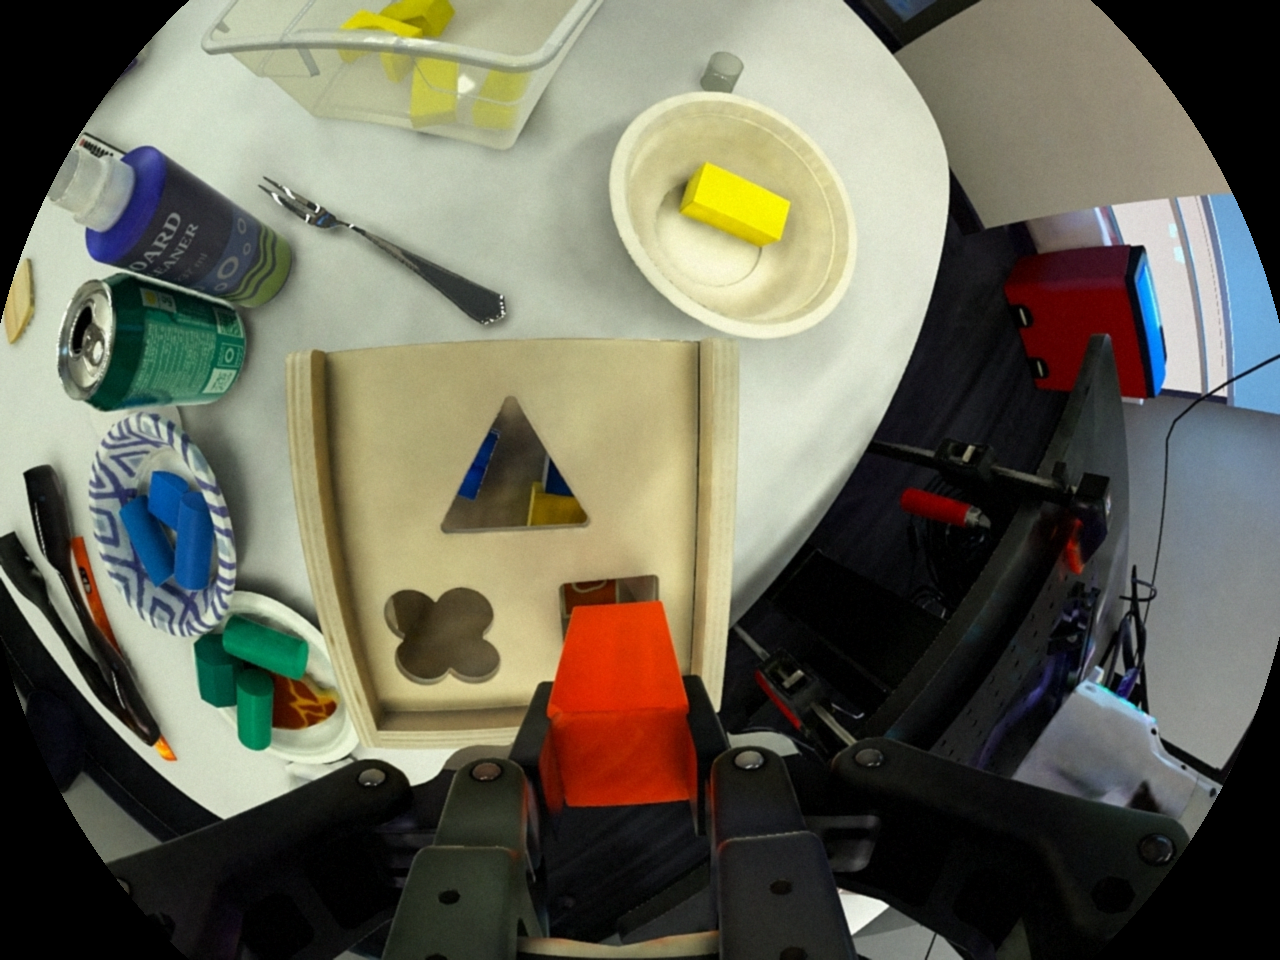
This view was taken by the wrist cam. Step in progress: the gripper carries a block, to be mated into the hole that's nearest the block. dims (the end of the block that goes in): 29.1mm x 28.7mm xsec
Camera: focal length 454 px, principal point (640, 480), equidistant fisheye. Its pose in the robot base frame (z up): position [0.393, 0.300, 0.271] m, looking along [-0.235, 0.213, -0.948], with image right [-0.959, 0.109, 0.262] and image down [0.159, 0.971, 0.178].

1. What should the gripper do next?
Tilt the block's back end 10.1 degrees right and 8.6 degrees farther from the camera, pivoting on its leading end. Turn it 3.5 degrees clockwise, as seen from its back end. Then guide it straight in.

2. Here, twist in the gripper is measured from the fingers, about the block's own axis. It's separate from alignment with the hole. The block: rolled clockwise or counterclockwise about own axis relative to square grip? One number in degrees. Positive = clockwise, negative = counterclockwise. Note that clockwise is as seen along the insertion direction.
-1.4

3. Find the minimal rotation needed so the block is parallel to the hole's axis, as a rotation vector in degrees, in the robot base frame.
[-6, -12, 0]

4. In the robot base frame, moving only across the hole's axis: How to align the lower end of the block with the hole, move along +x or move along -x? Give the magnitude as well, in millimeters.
+x, 0.7 mm

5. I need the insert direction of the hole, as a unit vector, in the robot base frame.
[0.00, 0.00, -1.00]

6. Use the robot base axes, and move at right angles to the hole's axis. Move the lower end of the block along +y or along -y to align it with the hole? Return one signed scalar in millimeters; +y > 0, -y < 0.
-0.4

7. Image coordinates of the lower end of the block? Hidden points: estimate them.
(621, 642)

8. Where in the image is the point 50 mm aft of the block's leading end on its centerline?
(624, 735)

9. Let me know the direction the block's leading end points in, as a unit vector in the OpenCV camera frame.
[-0.05, -0.10, 0.99]

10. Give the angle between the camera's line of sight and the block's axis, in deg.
26.5 degrees

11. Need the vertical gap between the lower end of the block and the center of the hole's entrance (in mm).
12.9 mm

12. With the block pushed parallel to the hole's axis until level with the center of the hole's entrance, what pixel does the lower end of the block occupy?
(613, 624)

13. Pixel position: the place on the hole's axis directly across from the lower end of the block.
(619, 642)

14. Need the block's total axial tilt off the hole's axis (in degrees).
13.2 degrees
